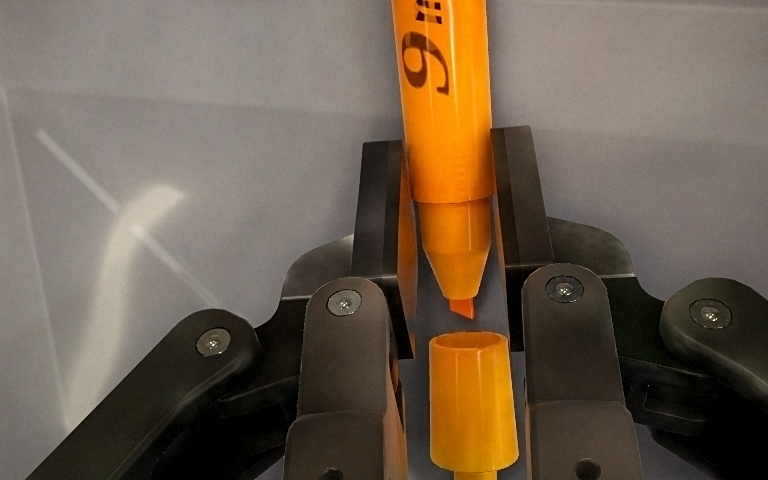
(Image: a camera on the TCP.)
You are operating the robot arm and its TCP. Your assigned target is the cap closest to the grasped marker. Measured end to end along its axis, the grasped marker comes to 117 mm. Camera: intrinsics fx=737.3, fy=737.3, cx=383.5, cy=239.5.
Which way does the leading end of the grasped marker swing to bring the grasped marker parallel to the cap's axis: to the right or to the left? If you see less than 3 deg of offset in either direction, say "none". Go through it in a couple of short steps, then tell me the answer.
Leading end at (465, 317)
50 mm back along its center line: (446, 72)
If it were straight, that would be at (451, 73)
The difference has a component of 4.7 px to the left
At about 5.12 px/mm, that's 4.7 / 5.12 = 0.9 mm
Its tail end leans asin(0.9 / 50) = 1° that way, so its leading end points to the right
=> none

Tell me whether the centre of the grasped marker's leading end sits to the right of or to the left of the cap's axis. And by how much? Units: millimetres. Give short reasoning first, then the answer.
Leading end at (465, 317), cap at (468, 339)
Gap along the axis ≈ 4.2 mm
Pushed straight in, it lands at (466, 337)
Its miss has a component of 1.9 px to the left
Scale that way ≈ 4.85 px/mm
Offset = 1.9 / 4.85 = 0.4 mm
=> Left, 0.4 mm

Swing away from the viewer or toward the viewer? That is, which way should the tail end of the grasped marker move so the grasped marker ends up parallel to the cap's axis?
Away

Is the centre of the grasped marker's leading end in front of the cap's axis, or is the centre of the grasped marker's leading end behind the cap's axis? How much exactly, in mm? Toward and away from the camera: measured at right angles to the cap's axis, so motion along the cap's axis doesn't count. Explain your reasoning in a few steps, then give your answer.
Leading end at (465, 317), cap at (468, 339)
Gap along the axis ≈ 4.2 mm
Pushed straight in, it lands at (466, 337)
Its miss has a component of 2.2 px away from the viewer
Scale that way ≈ 1.15 px/mm
Offset = 2.2 / 1.15 = 1.9 mm
=> Behind, 1.9 mm
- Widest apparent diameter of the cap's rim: 66 px
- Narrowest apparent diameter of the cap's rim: 16 px
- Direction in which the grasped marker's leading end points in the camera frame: [0.10, 0.96, 0.25]
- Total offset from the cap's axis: 2.0 mm
